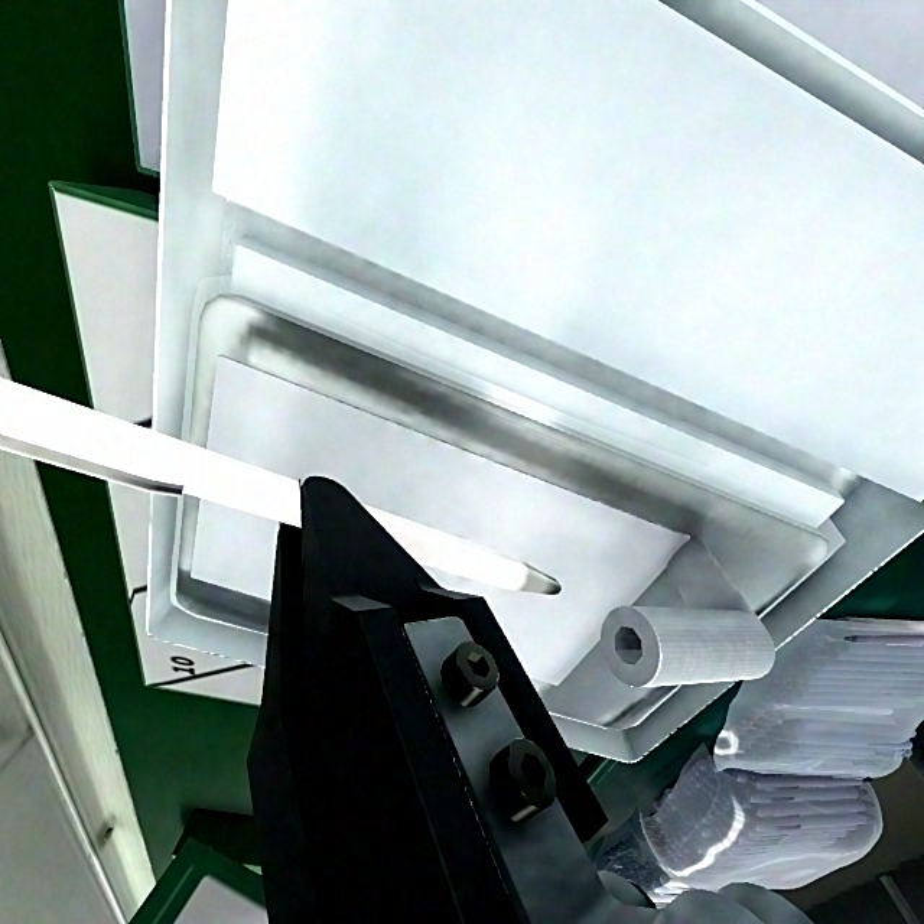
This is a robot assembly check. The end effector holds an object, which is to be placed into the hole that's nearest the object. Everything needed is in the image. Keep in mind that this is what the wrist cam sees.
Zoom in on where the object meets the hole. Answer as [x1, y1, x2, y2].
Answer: [420, 440, 700, 720]
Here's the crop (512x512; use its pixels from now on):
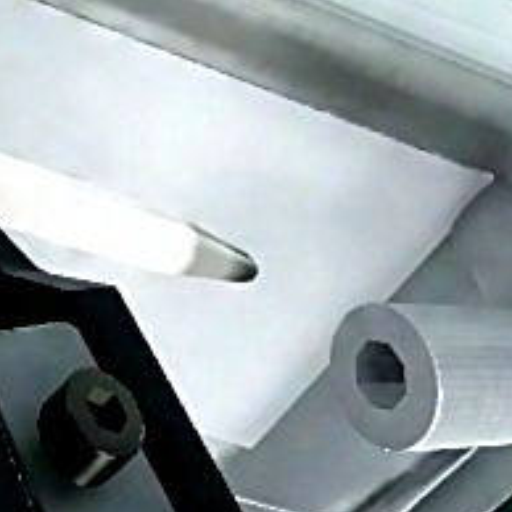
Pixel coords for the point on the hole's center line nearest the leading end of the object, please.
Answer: (255, 376)
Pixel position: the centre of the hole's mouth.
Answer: (379, 374)
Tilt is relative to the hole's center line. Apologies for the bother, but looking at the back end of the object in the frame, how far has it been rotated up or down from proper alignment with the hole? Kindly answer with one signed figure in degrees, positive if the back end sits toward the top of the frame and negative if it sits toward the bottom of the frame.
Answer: +10°
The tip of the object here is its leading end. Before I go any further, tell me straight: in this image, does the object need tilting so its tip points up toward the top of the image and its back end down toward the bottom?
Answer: Yes
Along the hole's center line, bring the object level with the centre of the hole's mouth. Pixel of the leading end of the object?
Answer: (370, 278)
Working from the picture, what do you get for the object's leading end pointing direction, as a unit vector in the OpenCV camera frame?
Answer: [0.81, 0.37, 0.45]
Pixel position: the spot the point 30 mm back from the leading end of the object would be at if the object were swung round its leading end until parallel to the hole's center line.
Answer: (55, 259)
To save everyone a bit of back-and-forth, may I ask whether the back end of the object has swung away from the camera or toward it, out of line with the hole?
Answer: Toward
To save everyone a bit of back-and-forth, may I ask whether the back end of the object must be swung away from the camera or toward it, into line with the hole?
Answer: Away
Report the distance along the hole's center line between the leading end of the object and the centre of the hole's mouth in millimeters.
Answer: 22.8 mm
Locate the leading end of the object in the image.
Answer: (250, 271)
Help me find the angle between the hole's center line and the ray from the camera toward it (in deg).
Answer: 43°
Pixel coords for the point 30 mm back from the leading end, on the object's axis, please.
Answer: (73, 213)
